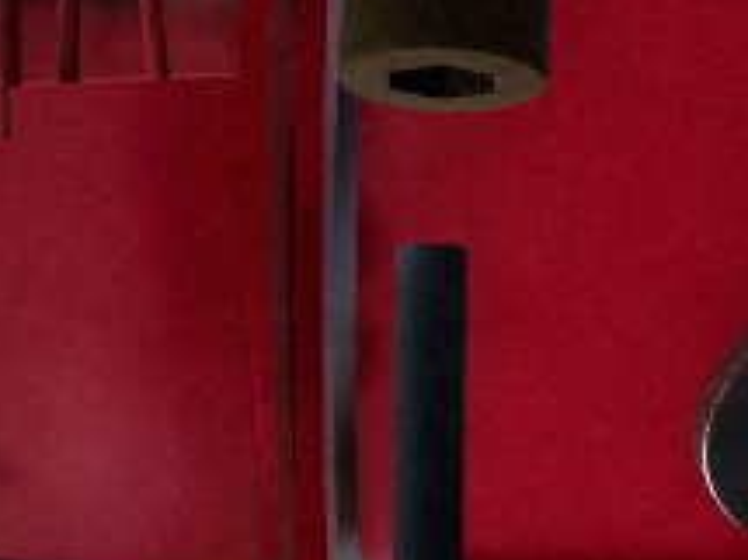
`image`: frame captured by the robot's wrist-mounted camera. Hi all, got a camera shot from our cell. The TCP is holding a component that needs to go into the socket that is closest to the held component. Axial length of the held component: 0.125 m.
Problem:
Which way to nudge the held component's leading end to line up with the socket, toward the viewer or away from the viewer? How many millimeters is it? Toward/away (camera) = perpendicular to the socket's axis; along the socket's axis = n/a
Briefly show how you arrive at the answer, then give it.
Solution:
Leading end at (432, 248), socket at (441, 82)
Gap along the axis ≈ 13.9 mm
Pushed straight in, it lands at (439, 76)
Its miss has a component of 6.6 px toward the viewer
Scale that way ≈ 3.75 px/mm
Offset = 6.6 / 3.75 = 1.8 mm
So: away, 1.8 mm
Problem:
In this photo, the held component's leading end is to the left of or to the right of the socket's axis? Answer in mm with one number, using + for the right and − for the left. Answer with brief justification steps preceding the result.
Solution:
Leading end at (432, 248), socket at (441, 82)
Gap along the axis ≈ 13.9 mm
Pushed straight in, it lands at (439, 76)
Its miss has a component of 2.5 px to the left
Scale that way ≈ 12.45 px/mm
Offset = 2.5 / 12.45 = 0.2 mm
So: -0.2
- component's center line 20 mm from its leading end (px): (431, 508)
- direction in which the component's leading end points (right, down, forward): [0.00, -1.00, 0.06]
